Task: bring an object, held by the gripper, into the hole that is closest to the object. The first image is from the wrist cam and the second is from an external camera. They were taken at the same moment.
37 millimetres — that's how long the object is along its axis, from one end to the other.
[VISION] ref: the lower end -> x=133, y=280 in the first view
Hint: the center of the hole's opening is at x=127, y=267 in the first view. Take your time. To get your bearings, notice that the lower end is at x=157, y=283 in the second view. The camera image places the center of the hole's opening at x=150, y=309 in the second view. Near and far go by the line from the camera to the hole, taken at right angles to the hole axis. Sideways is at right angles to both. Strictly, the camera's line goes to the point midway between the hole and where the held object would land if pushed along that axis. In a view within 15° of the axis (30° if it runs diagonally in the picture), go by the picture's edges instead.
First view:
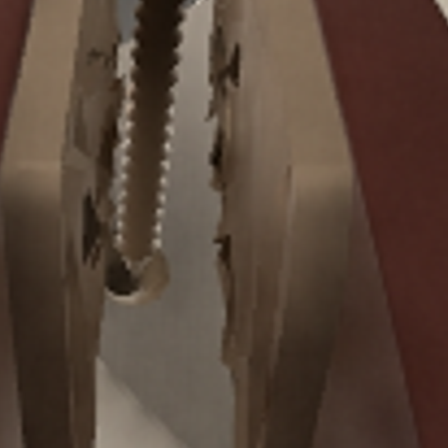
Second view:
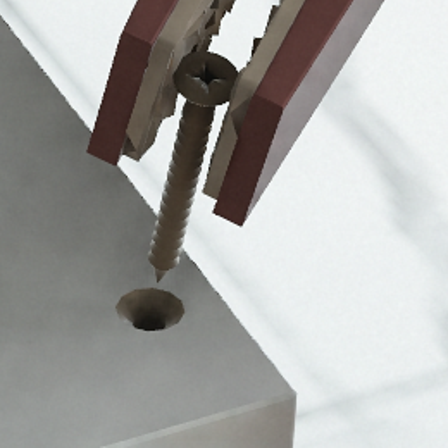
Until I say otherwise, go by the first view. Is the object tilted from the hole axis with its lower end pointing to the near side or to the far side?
near side
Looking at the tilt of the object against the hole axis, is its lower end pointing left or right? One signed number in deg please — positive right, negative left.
14
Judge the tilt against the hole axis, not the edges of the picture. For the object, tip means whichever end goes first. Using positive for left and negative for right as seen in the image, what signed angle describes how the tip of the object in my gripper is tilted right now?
-14°
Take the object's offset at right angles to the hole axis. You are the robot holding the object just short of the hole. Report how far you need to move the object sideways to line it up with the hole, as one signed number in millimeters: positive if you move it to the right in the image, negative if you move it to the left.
-1 mm
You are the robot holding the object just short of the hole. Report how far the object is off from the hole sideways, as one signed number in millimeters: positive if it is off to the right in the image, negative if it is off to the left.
+1 mm
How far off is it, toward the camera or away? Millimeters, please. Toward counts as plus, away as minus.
+2 mm
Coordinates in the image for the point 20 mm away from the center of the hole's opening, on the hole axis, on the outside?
x=194, y=140
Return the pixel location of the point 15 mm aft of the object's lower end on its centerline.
x=146, y=155
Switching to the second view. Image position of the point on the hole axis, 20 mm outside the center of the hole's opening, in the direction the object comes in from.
x=156, y=166
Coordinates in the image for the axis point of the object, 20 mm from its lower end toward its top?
x=183, y=173
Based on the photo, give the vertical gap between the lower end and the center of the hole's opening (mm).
2
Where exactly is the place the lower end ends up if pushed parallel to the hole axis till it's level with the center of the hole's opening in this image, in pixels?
x=156, y=297
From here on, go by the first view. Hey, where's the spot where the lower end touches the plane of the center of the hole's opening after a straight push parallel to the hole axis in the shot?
x=128, y=291
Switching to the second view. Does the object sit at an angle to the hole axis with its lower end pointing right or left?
left
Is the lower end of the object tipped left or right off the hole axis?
left
